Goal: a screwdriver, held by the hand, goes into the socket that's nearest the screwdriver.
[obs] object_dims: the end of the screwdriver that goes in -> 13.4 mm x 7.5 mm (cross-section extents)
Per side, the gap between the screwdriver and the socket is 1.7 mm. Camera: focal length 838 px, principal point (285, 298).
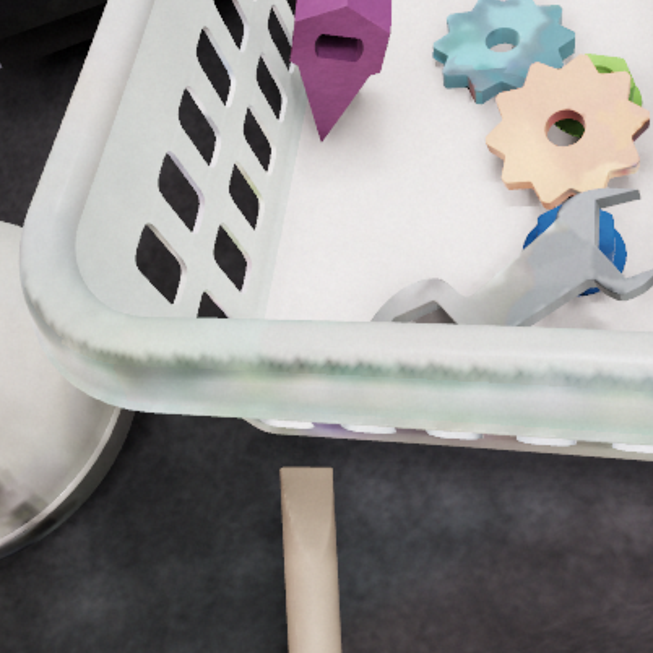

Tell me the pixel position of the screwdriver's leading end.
(306, 468)
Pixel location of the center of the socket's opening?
(338, 48)
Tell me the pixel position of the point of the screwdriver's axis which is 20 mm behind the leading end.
(310, 547)
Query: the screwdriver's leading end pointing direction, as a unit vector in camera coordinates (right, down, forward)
[-0.03, -0.85, 0.53]
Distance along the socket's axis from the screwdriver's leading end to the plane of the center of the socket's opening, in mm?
149.7 mm
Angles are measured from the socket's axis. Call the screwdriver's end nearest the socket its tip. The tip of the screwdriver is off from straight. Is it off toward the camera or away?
away
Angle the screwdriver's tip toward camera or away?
toward
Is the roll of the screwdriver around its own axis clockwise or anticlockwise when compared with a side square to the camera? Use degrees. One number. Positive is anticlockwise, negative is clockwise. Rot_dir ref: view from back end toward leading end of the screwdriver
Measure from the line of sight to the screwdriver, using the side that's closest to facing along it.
-9
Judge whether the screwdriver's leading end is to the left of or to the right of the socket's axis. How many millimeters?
0.4 mm left
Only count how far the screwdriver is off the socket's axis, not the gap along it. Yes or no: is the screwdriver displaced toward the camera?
Yes
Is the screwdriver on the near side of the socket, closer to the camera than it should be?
Yes
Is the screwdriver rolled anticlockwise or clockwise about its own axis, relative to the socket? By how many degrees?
2 degrees clockwise
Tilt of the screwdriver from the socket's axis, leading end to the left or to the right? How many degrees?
7 degrees left
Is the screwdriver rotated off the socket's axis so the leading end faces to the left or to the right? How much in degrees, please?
7 degrees left
